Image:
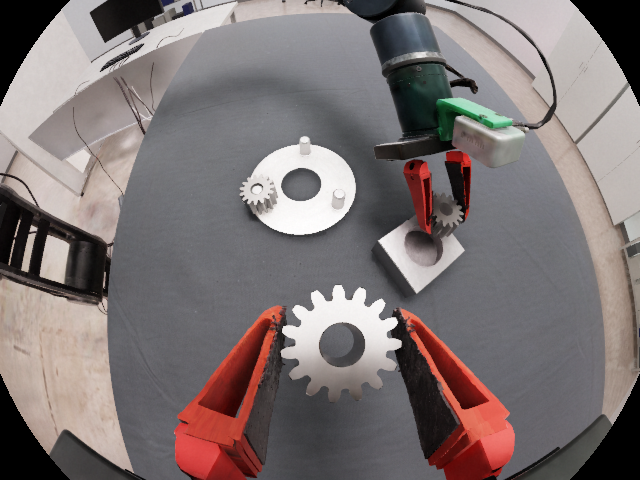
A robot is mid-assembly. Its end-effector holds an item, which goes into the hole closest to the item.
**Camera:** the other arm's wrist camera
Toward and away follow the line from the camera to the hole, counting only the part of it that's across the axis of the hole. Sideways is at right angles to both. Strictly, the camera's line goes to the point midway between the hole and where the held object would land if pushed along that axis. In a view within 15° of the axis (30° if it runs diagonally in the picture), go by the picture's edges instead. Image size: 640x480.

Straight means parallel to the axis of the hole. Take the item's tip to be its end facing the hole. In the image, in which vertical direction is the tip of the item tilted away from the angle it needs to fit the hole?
Down
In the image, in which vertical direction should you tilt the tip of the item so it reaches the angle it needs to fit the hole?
Up
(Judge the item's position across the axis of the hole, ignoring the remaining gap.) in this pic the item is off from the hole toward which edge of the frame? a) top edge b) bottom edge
a
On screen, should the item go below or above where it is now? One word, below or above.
below
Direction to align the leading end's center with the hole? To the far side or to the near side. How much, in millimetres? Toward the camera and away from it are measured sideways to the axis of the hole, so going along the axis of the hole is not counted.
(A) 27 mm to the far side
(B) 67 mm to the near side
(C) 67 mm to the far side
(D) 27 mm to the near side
D
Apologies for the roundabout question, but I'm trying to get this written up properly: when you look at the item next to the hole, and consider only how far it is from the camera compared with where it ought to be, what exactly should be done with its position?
Move it closer to the camera
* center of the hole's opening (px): [424, 245]
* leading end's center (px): [436, 221]
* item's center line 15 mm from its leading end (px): [442, 214]
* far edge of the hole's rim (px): [437, 233]
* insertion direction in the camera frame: [-0.01, 0.35, 0.94]
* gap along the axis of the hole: 10 mm
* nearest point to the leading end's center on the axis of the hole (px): [428, 242]
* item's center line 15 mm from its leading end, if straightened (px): [442, 215]
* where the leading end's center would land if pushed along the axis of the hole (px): [433, 225]
